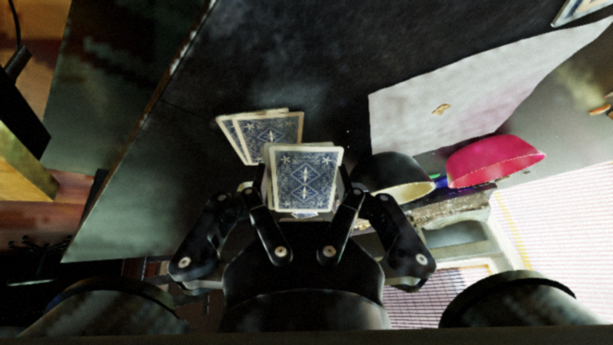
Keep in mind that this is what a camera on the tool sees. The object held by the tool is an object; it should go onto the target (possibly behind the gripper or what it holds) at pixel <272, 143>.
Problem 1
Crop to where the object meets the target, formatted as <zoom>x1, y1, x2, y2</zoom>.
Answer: <zoom>130, 10, 370, 250</zoom>
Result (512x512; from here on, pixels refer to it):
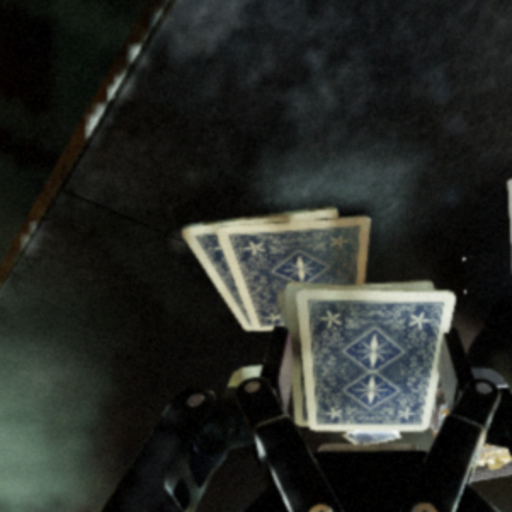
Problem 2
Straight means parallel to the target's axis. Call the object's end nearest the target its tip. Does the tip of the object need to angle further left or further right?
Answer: Further left
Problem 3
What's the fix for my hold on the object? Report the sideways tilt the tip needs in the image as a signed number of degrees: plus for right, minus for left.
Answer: -8°
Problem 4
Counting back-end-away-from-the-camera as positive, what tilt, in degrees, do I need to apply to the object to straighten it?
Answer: 24 degrees
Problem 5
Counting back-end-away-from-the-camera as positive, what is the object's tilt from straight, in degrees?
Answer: -24 degrees
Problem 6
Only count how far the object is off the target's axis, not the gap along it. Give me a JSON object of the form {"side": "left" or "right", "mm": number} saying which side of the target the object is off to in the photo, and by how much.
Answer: {"side": "right", "mm": 23.9}
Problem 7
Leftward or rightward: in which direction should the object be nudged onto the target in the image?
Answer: Leftward
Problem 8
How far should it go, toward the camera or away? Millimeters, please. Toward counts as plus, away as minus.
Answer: +3.6 mm
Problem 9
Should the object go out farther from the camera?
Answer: No
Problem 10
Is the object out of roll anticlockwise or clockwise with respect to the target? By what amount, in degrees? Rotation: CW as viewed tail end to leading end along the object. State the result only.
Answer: anticlockwise, 1 degree
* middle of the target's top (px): [302, 284]
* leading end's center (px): [363, 364]
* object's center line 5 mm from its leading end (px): [363, 371]
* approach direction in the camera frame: [-0.16, -0.89, 0.42]
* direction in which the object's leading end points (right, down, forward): [-0.02, -0.66, 0.75]
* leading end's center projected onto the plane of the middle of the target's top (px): [350, 282]
